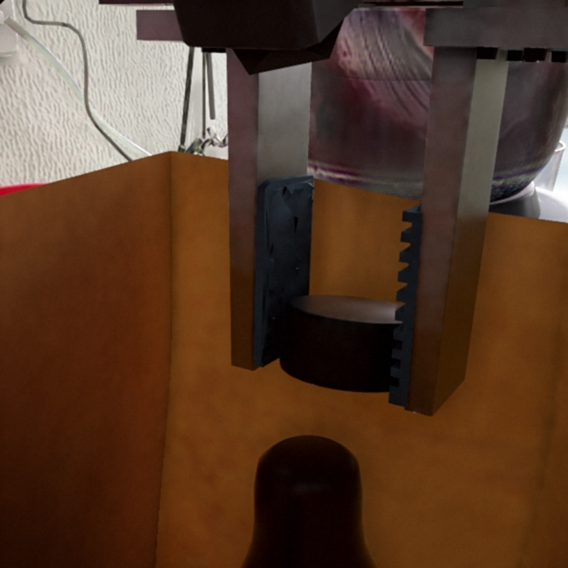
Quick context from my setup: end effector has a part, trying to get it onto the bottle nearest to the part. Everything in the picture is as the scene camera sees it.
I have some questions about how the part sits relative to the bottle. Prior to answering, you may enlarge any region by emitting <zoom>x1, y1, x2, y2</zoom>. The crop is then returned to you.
<zoom>90, 218, 440, 568</zoom>
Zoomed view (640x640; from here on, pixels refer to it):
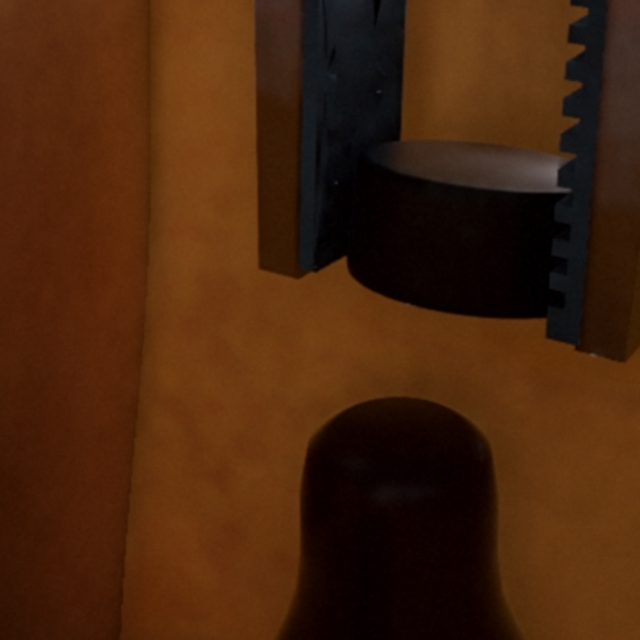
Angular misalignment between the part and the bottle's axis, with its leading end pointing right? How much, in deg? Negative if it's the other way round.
-5.6
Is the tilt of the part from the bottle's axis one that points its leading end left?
yes
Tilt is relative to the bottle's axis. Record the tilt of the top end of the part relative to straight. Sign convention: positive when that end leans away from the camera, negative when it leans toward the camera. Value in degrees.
12.2°
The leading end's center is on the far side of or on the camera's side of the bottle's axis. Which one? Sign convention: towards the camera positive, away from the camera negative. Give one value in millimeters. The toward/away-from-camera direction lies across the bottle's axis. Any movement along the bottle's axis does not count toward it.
4
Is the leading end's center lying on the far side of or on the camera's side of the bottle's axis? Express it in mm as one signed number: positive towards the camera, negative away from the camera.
4
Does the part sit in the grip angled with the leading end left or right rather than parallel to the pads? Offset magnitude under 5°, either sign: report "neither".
neither
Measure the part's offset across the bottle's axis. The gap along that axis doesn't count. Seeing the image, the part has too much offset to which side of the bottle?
The right
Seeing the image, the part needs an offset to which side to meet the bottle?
The left
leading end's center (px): (471, 280)
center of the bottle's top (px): (398, 433)
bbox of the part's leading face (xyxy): [346, 246, 597, 321]
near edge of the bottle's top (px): (396, 482)
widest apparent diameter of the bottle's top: 157 px
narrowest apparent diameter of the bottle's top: 91 px
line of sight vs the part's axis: 74.4°
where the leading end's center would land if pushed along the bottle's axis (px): (468, 451)
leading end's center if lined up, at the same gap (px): (397, 265)
